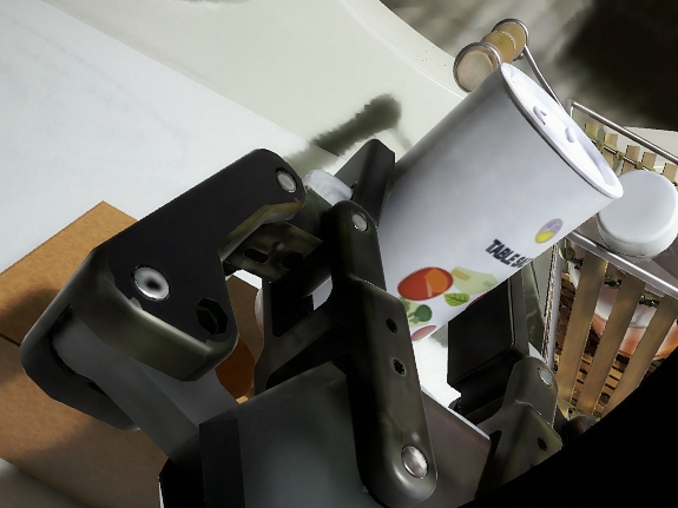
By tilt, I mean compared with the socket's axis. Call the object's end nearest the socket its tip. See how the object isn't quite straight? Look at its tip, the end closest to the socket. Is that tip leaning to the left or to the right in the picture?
Left
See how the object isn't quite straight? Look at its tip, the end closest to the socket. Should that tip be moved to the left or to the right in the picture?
Right
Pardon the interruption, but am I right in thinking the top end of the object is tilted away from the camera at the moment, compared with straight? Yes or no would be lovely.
No
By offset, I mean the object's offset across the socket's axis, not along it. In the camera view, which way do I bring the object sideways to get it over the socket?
To the left
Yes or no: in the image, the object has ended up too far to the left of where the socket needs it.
No
